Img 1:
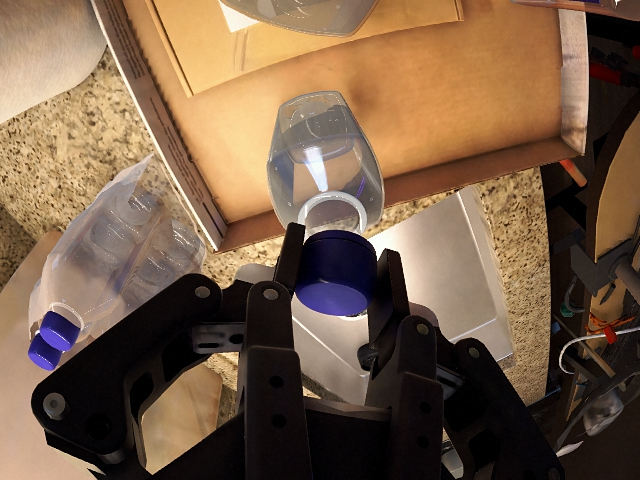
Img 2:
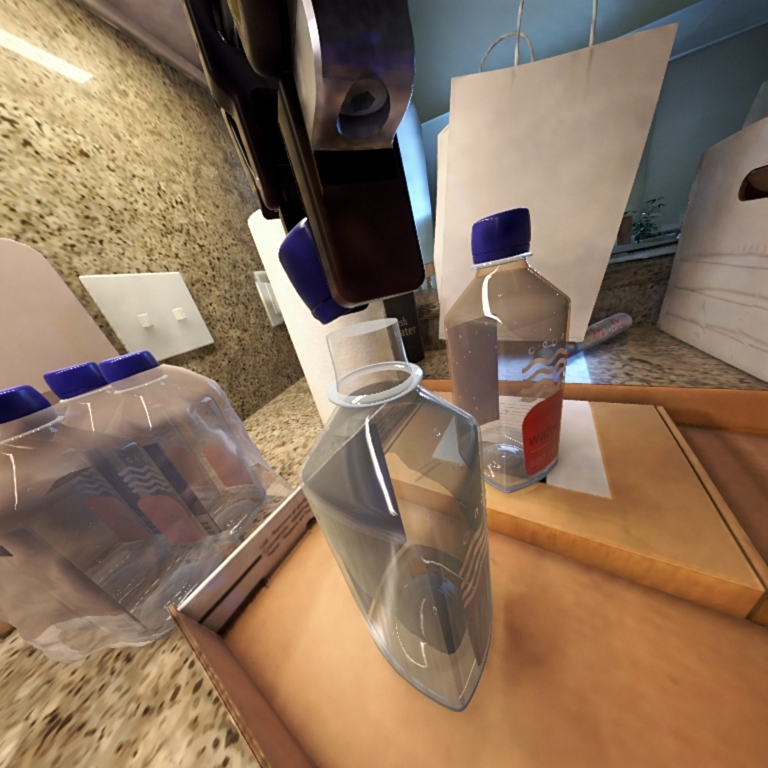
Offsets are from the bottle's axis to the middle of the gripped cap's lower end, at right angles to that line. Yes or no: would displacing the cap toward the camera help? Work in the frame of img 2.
Yes

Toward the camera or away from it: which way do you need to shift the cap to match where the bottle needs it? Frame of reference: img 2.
Toward

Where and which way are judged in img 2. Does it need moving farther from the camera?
No.

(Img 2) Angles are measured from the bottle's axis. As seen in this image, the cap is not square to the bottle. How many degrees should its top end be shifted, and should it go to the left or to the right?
19 degrees, to the right

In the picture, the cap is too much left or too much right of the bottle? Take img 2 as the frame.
Too much right

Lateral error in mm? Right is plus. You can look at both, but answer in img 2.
2.8 mm
